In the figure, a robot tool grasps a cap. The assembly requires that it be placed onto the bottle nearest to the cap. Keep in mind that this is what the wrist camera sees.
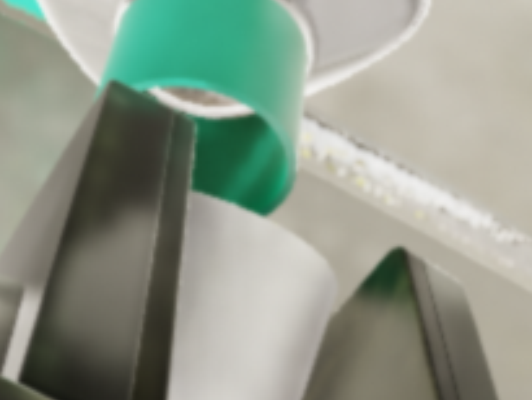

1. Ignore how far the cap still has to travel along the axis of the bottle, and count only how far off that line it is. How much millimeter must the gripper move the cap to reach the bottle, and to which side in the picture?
3.3 mm to the left
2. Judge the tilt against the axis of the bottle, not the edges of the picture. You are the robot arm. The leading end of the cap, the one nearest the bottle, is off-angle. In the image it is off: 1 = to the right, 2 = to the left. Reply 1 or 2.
1
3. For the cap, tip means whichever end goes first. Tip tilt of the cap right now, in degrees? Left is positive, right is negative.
-9°
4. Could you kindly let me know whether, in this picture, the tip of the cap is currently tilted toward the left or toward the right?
The tip is tilted toward the right.
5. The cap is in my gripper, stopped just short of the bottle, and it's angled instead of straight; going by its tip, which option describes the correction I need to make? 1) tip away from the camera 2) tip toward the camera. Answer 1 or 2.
1
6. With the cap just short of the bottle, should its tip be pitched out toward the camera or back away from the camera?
Back away from the camera
